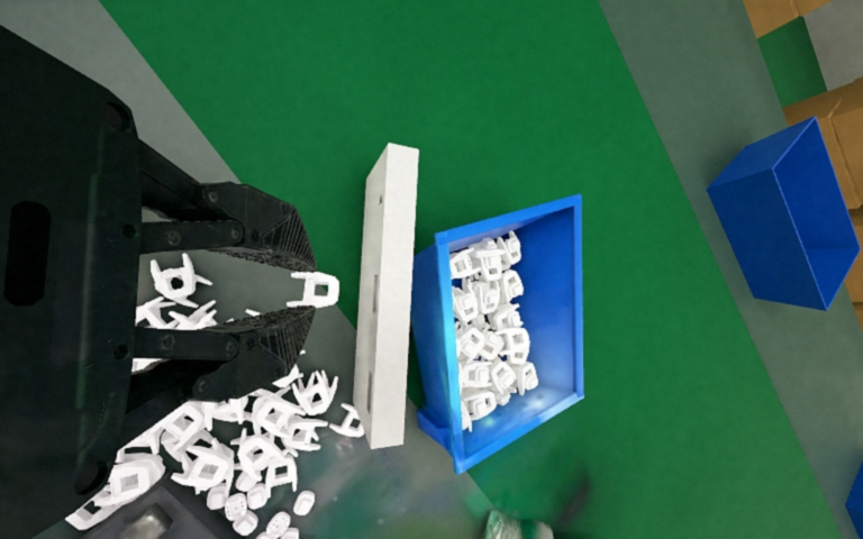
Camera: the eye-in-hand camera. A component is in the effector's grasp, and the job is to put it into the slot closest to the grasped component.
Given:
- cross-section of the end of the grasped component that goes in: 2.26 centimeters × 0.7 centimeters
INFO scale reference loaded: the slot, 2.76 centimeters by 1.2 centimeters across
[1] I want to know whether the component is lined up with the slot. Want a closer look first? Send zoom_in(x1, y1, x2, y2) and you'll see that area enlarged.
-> zoom_in(260, 230, 400, 370)
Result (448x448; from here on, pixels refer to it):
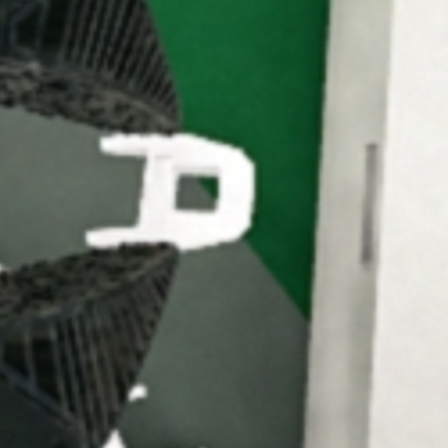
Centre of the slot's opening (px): (368, 206)
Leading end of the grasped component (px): (251, 194)
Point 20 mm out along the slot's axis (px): (275, 203)
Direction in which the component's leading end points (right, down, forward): [0.99, 0.05, 0.15]
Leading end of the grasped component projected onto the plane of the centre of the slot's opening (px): (379, 199)
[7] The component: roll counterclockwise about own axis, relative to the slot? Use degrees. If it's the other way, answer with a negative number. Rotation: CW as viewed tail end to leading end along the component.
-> 17
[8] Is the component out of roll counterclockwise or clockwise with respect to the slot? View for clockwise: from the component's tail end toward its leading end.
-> Counterclockwise
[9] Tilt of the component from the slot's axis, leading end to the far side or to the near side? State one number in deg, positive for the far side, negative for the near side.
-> -13
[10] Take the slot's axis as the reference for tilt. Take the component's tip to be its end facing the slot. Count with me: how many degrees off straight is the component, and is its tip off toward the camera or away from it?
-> 13 degrees, toward the camera.
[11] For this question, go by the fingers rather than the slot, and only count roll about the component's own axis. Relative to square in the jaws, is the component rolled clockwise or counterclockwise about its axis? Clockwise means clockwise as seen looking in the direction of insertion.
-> Counterclockwise
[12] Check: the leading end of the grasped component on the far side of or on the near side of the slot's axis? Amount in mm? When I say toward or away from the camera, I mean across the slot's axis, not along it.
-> Hard to tell from this view: somewhere between 14.0 mm to the near side and 3.0 mm to the far side. I'd look again from closer, or from another side.
